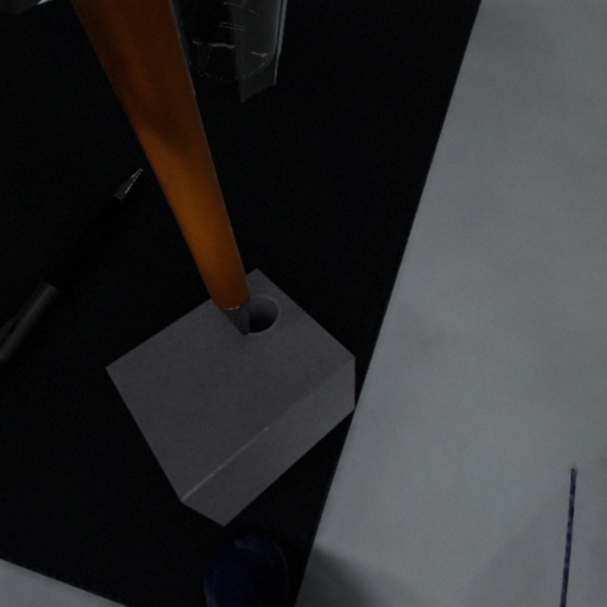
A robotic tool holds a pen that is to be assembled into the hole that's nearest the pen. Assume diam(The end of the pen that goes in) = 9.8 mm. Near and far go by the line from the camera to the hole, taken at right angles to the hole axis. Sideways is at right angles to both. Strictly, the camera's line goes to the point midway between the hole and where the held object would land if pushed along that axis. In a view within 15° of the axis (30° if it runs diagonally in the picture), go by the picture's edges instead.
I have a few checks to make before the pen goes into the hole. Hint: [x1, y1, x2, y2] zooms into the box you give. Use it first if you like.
[160, 230, 360, 430]
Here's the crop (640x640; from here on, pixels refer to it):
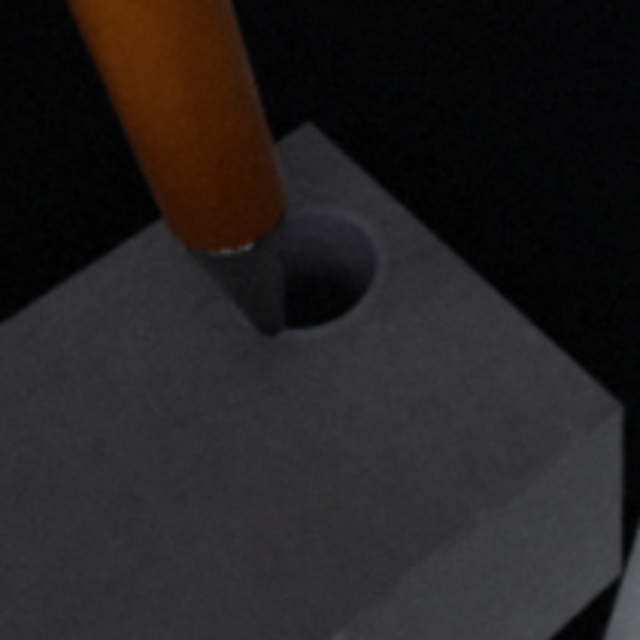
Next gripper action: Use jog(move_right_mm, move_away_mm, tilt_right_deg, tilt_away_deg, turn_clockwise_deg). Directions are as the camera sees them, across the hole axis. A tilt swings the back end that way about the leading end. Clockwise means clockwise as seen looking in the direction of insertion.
jog(4.8, 5.6, -1, 1, 0)
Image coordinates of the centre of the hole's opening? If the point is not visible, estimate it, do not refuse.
(306, 269)
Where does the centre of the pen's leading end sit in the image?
(271, 326)
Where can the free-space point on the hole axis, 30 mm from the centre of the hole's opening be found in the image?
(226, 36)
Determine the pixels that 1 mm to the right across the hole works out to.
10.6
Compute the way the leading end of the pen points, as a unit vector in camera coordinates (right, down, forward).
[0.08, 0.60, 0.79]
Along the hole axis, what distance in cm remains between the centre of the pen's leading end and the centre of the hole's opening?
0.1 cm
